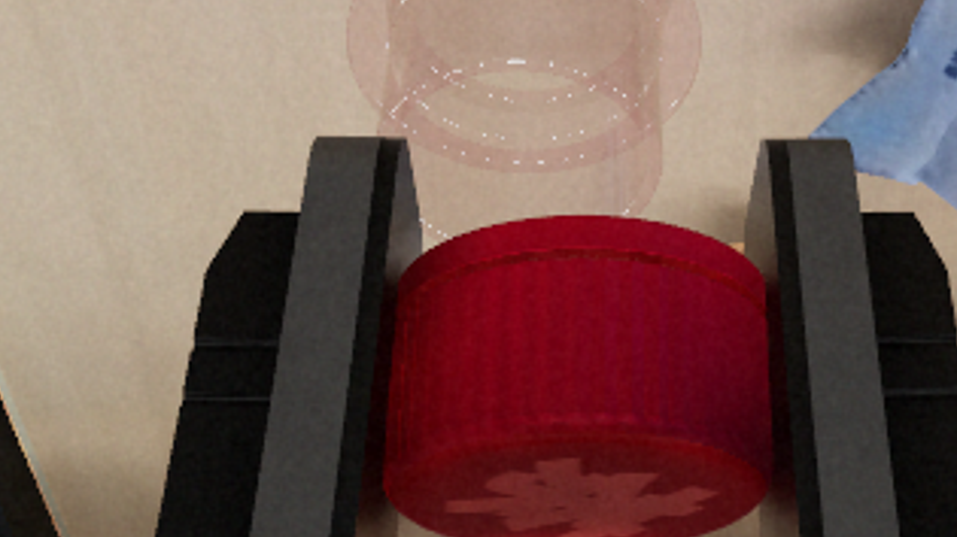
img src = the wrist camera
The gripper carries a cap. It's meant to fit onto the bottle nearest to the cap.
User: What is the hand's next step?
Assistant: Tilt the cap's back end 15° toward the camera, pivoting on its leading end. Move the cap 5.5 mm left. Then push it straight on.
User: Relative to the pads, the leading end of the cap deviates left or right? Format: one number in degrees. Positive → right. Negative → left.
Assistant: 0
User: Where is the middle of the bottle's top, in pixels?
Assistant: (519, 166)
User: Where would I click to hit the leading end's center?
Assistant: (583, 298)
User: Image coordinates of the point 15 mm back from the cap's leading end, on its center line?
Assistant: (580, 486)
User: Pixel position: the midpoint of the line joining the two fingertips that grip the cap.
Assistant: (584, 261)
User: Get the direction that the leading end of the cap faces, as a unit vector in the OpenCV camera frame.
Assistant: [-0.03, -0.82, 0.57]
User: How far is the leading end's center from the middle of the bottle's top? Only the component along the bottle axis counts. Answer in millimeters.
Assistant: 14.3 mm
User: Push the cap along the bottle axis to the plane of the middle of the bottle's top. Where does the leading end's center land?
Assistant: (583, 169)
